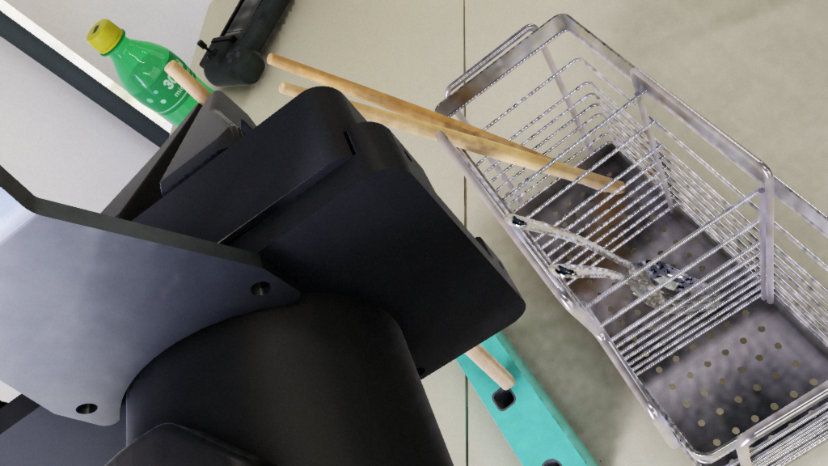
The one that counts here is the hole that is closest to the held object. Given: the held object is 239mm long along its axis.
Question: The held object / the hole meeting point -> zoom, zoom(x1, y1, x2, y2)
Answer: zoom(460, 340, 560, 440)
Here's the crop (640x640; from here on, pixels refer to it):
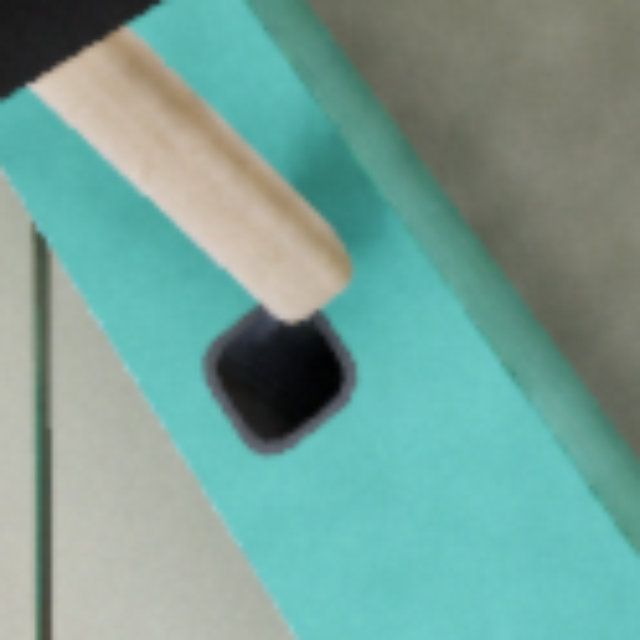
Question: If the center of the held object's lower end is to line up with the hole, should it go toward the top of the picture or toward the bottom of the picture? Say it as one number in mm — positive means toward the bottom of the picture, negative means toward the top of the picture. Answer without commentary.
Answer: 8
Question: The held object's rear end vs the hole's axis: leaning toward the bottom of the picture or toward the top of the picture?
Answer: Up
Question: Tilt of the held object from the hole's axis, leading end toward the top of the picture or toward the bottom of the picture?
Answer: Down
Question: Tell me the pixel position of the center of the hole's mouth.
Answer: (279, 372)
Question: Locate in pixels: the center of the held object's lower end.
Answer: (304, 270)
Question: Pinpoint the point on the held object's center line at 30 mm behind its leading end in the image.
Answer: (151, 127)
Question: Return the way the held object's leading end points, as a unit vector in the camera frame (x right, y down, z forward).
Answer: [0.52, 0.56, 0.64]
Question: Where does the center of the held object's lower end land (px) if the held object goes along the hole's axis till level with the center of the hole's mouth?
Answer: (312, 276)
